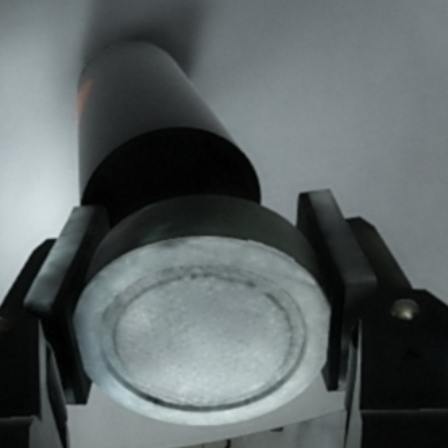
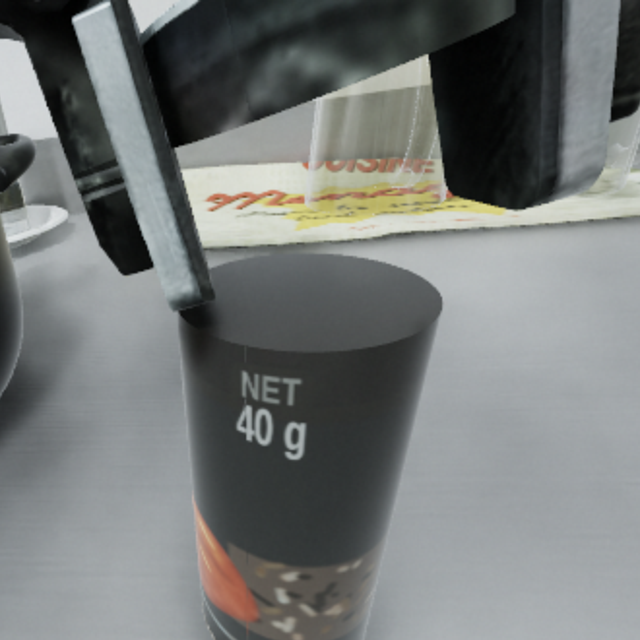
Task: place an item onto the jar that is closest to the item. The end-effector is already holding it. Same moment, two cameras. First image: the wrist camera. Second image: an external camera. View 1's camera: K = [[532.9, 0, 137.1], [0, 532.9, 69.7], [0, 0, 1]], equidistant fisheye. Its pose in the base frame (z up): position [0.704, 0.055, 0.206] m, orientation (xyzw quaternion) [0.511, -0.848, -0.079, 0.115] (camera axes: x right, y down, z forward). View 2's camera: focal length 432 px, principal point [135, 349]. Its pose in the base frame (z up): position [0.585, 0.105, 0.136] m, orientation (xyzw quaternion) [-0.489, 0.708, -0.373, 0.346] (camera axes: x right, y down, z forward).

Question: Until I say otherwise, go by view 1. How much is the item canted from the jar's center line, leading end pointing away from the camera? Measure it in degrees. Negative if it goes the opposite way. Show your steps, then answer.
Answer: Leading end at [204, 296]
10 mm back along its center line: [202, 335]
If it were straight, that would be at [217, 335]
The difference has a component of 3.3 px toward the camera
At about 4.32 px/mm, that's 3.3 / 4.32 = 0.8 mm
Its rear end leans asin(0.8 / 10) = 5° that way, so its leading end points away from the camera
Answer: 5

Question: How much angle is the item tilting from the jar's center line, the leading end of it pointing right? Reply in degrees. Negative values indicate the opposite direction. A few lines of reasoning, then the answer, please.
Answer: Leading end at [204, 296]
10 mm back along its center line: [202, 335]
If it were straight, that would be at [217, 335]
The difference has a component of 14.3 px left
At about 6.43 px/mm, that's 14.3 / 6.43 = 2.2 mm
Its rear end leans asin(2.2 / 10) = 13° that way, so its leading end points right
Answer: 13

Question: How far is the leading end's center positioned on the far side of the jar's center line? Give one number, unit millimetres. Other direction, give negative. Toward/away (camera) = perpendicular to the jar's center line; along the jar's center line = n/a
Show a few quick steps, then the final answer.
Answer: View 1: leading end at [204, 296], jar at [173, 213]
View 2: leading end at [311, 89], jar at [296, 291]
Let g be the gap along the axis, d the offset away from view 1's camera, and s the offset to the right in view 1
s ≈ 0.2 mm
In view 1 it looks 15.7 mm out along the axis: 0.53 g + 0.85 d = 15.7
In view 2 it looks 26.4 mm out along the axis: 0.92 g - 0.34 d + 0.17 s = 26.4
Solving: g = 28.8 mm, d = 0.5 mm
Answer: 0.5

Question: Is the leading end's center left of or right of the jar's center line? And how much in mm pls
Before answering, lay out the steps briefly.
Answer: Leading end at [204, 296], jar at [173, 213]
Gap along the axis ≈ 28.8 mm
Pushed straight on, it lands at [174, 215]
Its miss has a component of 0.8 px right
Scale that way ≈ 4.61 px/mm
Offset = 0.8 / 4.61 = 0.2 mm
Answer: 0.2 mm right
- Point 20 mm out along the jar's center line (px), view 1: [191, 265]
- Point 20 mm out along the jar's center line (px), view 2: [303, 161]
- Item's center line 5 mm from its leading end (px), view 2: [304, 47]
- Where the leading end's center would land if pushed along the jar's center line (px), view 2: [299, 292]
